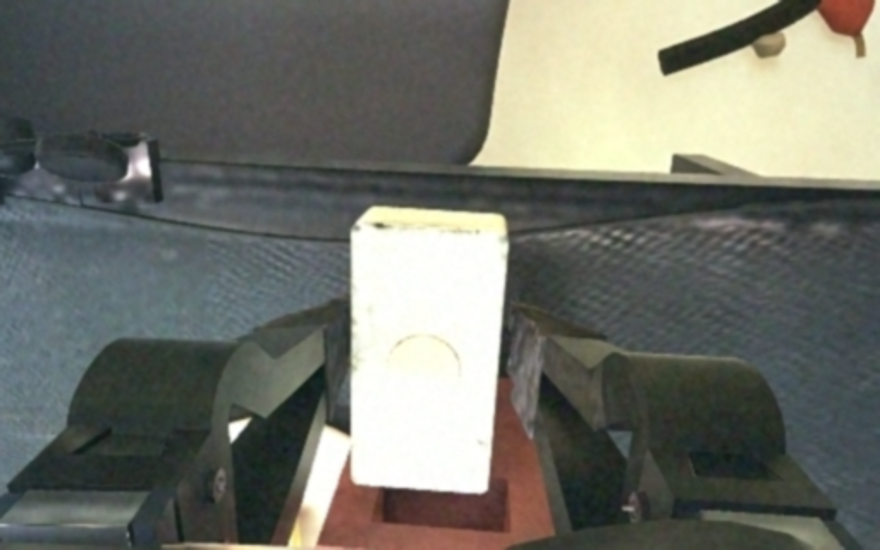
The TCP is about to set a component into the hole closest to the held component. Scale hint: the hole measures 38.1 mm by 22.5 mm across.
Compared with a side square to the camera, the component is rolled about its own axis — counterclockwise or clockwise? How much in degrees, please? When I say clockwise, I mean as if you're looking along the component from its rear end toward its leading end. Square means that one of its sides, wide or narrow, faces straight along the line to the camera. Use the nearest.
Clockwise, 5 degrees
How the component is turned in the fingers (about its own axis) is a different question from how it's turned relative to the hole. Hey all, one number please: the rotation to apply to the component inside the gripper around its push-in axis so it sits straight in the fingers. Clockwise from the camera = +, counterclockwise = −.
-4°
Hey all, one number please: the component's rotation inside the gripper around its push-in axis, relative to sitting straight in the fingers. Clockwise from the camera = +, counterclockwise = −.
4°
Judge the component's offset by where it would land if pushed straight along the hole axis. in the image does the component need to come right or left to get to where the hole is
right
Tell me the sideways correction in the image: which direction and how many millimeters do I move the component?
Right, 6.1 mm
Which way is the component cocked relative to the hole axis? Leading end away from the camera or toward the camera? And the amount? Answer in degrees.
Toward, 2 degrees
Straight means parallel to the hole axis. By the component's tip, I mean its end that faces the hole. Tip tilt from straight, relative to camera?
2° toward the camera.
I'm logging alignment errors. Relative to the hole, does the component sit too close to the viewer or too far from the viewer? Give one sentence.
It sits too close to the viewer.
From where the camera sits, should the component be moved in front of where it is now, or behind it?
behind
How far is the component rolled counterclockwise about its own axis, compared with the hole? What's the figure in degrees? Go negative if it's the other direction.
0
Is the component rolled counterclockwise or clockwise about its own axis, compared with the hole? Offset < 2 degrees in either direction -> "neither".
neither
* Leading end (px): (422, 466)
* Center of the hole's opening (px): (443, 499)
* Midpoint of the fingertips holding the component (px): (429, 322)
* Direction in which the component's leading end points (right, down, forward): [-0.03, 0.95, 0.30]
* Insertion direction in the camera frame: [-0.04, 0.94, 0.33]
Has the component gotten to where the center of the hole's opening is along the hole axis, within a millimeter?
No
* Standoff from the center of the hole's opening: 12.4 mm
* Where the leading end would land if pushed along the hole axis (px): (421, 502)
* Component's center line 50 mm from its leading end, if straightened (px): (428, 299)
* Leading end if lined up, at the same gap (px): (444, 462)
